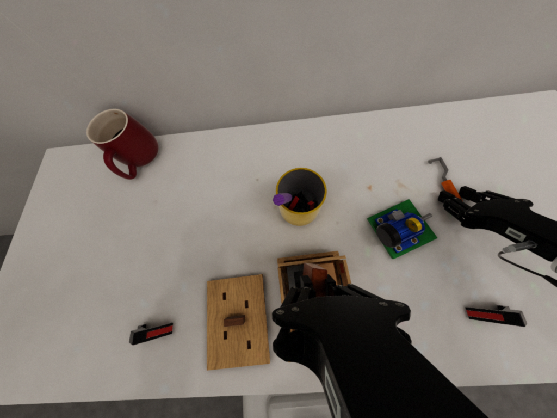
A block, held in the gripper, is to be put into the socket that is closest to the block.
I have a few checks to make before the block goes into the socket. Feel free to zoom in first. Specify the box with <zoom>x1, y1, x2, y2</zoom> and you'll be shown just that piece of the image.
<zoom>260, 230, 360, 330</zoom>
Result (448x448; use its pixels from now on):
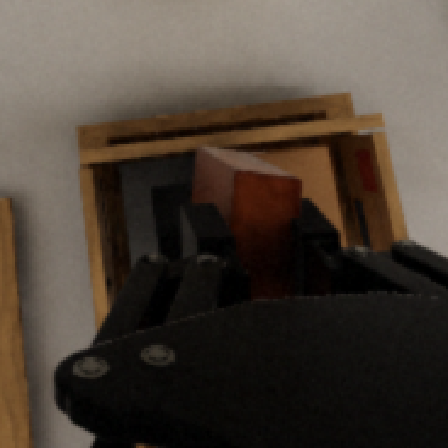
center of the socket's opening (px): (184, 236)
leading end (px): (217, 200)
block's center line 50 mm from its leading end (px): (255, 235)
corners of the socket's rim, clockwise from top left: (150, 187), (203, 180), (220, 288), (164, 295)
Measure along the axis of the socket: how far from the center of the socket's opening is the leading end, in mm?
Can't tell exactly from nearly end-on: probably 0 to 16 mm. A look from the side would help.
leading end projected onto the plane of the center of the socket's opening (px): (215, 198)
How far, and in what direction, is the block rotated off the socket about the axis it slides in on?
14 degrees clockwise
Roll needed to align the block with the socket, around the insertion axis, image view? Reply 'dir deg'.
ccw 14
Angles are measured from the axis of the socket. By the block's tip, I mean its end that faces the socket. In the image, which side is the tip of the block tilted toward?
Left
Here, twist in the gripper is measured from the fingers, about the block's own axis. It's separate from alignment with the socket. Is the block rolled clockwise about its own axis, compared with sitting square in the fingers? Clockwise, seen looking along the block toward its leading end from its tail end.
yes
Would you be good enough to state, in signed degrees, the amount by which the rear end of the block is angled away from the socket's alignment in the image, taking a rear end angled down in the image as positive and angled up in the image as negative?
+6°
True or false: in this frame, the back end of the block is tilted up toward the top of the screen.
False
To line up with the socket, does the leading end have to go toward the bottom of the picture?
yes
